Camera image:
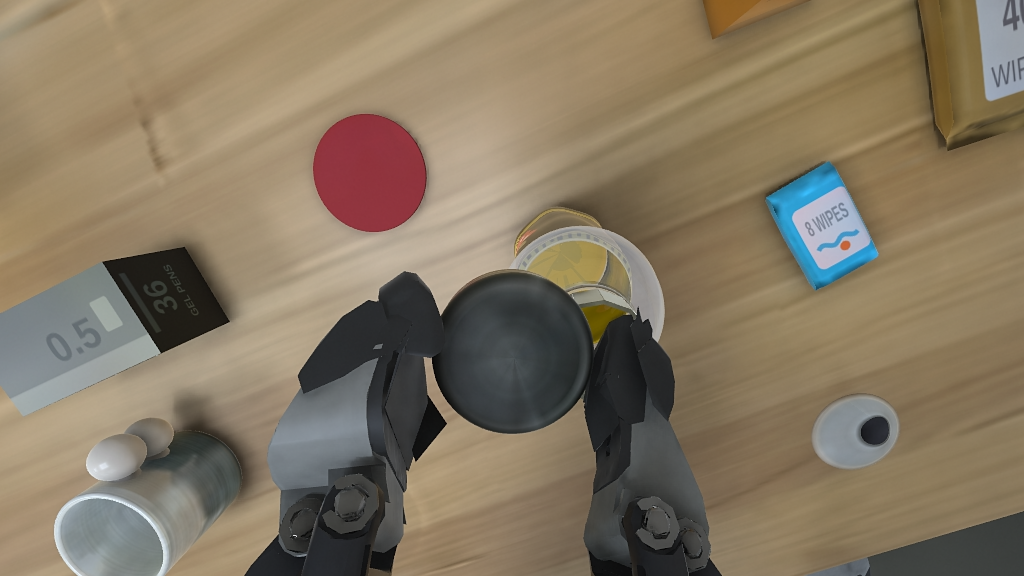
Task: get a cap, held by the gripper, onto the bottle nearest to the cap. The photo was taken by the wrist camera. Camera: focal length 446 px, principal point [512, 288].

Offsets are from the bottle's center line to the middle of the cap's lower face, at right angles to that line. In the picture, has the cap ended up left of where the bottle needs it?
Yes
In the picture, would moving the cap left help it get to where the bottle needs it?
No
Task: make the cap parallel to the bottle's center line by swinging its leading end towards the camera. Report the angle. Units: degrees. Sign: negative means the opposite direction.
7
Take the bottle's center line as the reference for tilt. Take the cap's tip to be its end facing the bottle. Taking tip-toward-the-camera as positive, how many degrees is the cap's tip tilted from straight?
-7 degrees
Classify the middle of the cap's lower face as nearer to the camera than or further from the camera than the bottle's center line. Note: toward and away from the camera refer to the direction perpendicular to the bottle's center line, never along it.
nearer
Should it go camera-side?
No.
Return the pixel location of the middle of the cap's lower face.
[510, 341]
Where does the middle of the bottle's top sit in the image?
[597, 352]
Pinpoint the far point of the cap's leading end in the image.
[521, 410]
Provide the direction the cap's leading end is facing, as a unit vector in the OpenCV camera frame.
[-0.05, -0.09, 1.00]
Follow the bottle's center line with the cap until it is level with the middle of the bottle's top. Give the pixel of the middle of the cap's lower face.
[513, 321]
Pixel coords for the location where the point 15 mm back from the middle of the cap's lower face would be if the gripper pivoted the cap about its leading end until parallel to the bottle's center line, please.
[507, 361]
